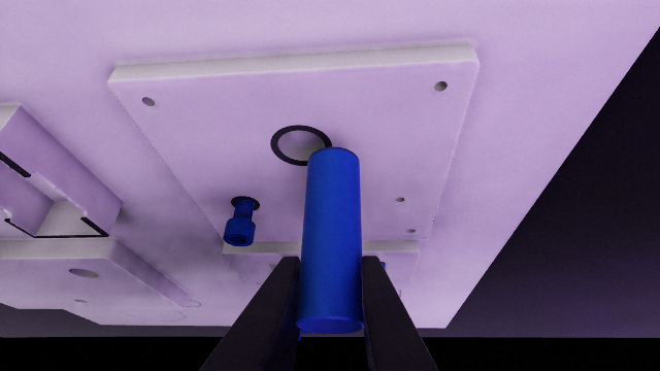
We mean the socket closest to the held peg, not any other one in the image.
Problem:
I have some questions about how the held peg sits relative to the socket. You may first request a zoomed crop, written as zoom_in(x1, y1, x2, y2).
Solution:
zoom_in(150, 10, 490, 350)
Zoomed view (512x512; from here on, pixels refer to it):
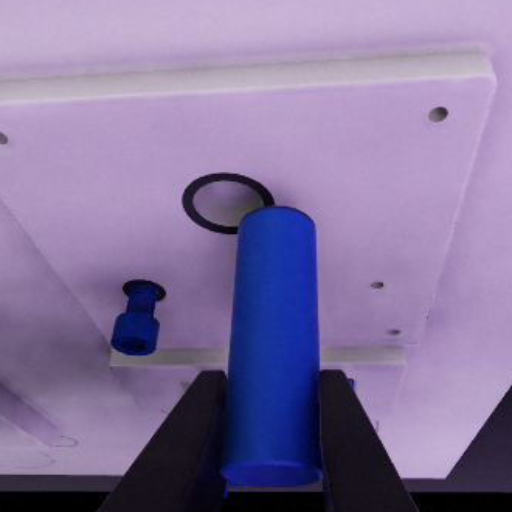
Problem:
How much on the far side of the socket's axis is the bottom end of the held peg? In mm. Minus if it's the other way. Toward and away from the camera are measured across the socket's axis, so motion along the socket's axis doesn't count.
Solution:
-10.9
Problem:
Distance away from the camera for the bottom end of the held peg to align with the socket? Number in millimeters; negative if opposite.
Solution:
10.9
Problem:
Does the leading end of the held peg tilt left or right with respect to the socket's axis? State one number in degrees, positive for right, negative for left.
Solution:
0
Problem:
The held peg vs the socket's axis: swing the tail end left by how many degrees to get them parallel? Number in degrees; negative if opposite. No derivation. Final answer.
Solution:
0
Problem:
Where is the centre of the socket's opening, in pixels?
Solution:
(228, 205)
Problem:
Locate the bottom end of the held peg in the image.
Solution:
(277, 229)
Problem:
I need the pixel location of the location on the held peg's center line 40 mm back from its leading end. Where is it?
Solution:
(272, 419)
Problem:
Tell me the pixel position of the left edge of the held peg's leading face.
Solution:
(238, 226)
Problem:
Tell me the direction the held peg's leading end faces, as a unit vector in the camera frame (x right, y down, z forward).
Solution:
[0.02, -0.82, 0.57]
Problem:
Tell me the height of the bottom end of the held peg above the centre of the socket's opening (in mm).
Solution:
14.8 mm
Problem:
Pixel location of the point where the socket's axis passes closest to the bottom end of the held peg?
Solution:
(223, 255)
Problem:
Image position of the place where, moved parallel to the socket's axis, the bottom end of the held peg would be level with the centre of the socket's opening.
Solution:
(278, 177)
